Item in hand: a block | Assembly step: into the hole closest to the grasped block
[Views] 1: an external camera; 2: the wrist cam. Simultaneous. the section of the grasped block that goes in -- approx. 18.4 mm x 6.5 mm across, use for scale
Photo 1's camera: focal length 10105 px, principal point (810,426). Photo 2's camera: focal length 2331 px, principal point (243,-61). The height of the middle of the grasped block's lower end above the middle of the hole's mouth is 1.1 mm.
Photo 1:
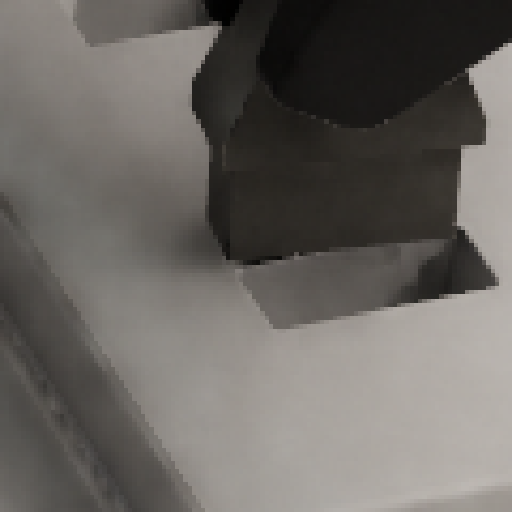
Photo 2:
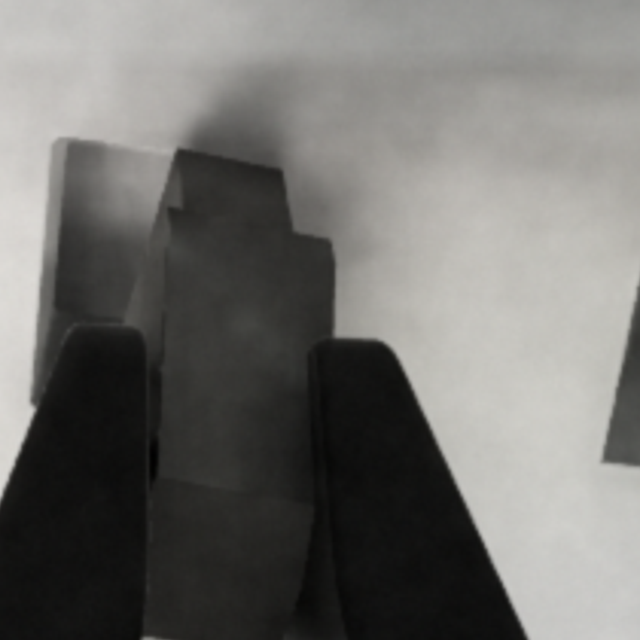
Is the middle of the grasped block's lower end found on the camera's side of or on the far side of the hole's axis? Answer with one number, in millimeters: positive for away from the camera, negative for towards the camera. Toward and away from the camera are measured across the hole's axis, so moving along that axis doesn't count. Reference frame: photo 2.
-1

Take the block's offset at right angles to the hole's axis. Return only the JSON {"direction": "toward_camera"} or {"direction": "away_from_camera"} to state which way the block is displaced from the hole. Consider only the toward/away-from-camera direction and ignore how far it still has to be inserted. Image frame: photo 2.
{"direction": "toward_camera"}

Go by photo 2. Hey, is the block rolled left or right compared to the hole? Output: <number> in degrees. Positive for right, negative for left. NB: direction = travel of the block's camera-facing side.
10

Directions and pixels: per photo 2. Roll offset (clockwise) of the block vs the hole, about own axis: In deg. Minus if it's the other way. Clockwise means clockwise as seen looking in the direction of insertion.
10

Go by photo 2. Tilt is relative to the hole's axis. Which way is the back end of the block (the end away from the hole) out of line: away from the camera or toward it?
Toward it

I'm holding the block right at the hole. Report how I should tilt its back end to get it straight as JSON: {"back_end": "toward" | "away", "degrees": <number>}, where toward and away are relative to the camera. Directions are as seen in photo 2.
{"back_end": "away", "degrees": 2}

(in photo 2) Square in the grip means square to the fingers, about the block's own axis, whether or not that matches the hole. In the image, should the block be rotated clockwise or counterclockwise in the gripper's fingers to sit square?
counterclockwise

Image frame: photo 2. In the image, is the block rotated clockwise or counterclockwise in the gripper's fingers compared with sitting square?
clockwise

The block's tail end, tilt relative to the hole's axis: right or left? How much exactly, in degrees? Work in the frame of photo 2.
right, 7°

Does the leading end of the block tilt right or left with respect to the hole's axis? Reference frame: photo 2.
left

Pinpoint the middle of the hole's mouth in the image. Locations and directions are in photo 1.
(368,276)

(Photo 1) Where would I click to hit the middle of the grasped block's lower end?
(330,226)

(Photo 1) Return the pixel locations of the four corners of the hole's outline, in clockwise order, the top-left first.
(234,268), (460,224), (501,284), (274,329)

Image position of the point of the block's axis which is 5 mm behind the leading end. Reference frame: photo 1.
(334,173)

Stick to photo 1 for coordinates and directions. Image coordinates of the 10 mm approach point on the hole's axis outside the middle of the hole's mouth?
(385,178)

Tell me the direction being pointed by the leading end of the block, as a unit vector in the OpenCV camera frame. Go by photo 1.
[-0.09, 0.82, 0.57]

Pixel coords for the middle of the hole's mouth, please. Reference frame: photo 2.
(103,283)

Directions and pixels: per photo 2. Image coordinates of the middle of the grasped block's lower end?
(189,289)

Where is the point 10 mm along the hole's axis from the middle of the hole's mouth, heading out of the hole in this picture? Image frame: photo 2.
(85,380)

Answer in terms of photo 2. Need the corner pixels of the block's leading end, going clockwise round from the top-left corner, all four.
(176,147), (283,169), (200,423), (98,404)

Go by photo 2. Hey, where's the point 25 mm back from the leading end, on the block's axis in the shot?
(216,559)

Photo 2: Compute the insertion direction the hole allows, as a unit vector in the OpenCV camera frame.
[0.05, -0.42, 0.91]

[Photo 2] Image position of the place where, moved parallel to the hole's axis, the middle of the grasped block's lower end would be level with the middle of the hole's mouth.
(190,279)

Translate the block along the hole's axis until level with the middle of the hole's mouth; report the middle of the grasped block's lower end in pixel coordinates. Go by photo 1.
(328,237)
